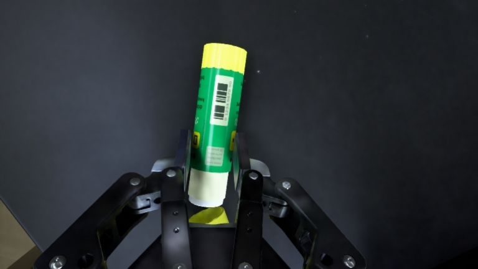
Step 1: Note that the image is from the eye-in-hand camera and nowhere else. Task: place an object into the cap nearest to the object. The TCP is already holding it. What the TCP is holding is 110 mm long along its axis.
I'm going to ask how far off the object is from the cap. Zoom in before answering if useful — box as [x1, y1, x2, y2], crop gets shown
[100, 49, 320, 269]
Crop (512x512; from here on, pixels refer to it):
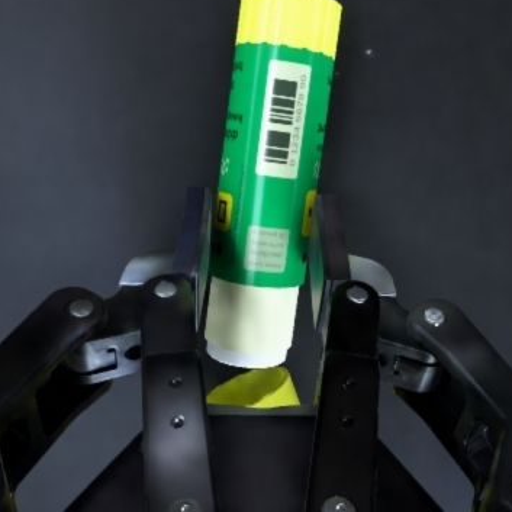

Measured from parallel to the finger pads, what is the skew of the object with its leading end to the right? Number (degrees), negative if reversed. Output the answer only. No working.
-4

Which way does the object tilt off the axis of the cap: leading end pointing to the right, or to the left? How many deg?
27 degrees left

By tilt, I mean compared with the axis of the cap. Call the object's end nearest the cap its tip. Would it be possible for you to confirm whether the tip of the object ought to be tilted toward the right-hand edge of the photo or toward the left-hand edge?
It ought to be tilted toward the right-hand edge.

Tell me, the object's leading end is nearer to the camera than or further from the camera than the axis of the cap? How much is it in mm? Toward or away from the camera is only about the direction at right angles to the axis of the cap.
5.1 mm nearer

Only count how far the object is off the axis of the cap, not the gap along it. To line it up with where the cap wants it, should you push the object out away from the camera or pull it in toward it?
Push out

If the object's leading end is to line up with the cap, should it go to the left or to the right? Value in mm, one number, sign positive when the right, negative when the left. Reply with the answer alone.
-4.6
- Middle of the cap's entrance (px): (243, 389)
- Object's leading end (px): (246, 354)
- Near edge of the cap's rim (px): (248, 404)
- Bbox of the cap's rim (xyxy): [202, 368, 283, 412]
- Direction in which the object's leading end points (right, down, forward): [-0.14, 0.99, 0.07]
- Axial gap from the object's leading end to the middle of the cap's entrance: 11.9 mm
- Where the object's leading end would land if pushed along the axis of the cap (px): (259, 388)
